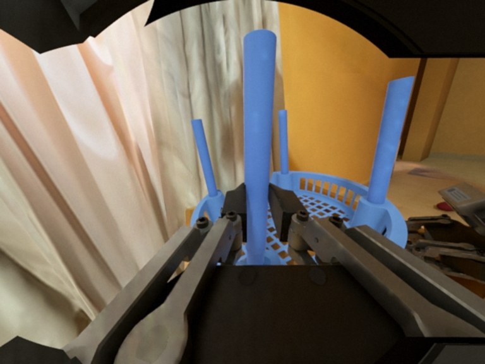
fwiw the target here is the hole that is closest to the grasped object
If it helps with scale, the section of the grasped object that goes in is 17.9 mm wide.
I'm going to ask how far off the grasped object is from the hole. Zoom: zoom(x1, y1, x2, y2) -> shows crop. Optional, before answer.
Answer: zoom(210, 200, 310, 300)
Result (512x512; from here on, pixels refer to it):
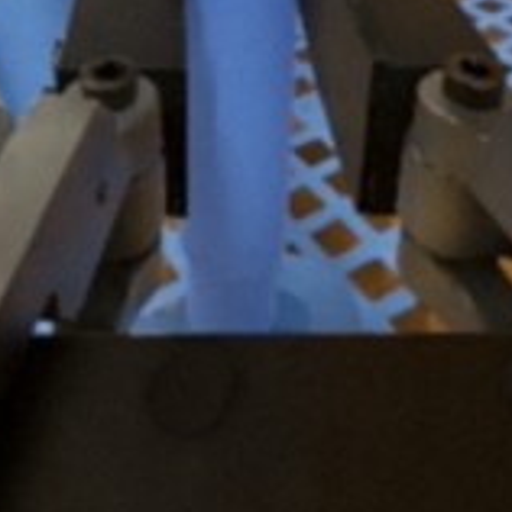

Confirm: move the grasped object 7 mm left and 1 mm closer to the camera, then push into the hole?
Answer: Not yet. That move goes the wrong way. Tilt the grasped object's top 7.0 deg left, pivoting on its leading end. Move the grasped object 7 mm right and 1 mm closer to the camera. Then push it straight in.

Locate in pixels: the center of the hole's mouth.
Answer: [266, 324]

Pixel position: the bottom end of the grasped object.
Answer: [230, 313]

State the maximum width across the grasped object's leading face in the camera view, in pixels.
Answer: 88 px

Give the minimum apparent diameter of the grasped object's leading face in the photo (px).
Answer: 73 px

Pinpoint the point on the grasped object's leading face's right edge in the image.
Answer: [273, 313]

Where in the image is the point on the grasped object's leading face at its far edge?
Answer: [226, 278]

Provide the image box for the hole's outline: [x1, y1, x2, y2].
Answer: [221, 286, 312, 367]

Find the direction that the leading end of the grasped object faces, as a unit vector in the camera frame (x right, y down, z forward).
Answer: [0.01, 0.94, 0.33]

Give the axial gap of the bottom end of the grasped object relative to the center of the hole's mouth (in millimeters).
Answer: 3 mm

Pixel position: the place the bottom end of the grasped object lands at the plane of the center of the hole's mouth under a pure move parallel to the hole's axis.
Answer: [231, 325]

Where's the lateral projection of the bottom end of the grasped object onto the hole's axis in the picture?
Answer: [265, 312]
